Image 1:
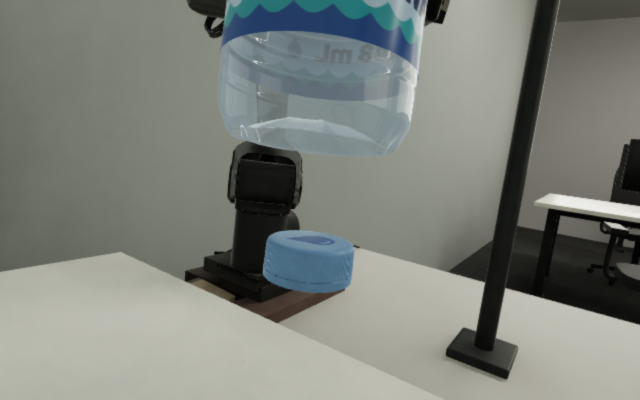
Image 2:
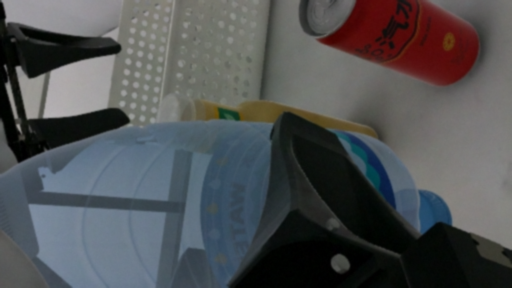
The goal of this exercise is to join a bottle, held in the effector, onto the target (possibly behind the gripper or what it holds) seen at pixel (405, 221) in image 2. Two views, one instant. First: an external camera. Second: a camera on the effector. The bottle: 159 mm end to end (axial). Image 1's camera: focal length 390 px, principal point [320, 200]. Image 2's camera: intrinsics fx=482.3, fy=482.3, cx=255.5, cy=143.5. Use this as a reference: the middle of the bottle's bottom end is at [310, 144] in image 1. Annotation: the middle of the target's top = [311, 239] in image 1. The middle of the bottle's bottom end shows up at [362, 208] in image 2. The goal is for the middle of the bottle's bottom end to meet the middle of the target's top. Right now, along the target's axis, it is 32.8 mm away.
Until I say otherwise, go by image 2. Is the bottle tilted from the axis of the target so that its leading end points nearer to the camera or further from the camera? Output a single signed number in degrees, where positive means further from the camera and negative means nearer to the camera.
4
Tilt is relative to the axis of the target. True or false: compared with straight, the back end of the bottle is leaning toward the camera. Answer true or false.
true
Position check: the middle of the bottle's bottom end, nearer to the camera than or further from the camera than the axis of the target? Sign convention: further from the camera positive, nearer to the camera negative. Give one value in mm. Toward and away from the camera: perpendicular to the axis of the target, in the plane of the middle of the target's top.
-2.3
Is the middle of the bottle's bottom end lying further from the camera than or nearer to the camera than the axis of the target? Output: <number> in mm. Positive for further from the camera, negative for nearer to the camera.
-2.3
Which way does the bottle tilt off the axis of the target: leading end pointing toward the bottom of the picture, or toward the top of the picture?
up
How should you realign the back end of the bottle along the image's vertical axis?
Tilt it up
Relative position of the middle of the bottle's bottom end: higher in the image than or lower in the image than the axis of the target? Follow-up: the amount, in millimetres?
3.6 mm higher
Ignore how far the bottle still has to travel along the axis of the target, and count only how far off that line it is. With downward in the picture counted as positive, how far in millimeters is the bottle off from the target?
-3.6 mm
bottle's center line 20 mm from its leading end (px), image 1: [318, 85]
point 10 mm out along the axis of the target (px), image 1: [314, 211]
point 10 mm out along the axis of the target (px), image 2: [391, 219]
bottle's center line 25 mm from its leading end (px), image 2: [322, 211]
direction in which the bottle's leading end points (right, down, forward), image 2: [0.77, 0.04, 0.64]
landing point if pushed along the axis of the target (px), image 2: [410, 213]
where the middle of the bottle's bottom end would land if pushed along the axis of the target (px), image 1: [300, 239]
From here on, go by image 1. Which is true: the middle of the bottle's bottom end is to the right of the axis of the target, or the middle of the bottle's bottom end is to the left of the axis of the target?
left
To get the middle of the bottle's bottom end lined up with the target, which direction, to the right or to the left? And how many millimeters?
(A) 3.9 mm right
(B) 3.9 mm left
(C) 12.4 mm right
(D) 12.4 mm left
A
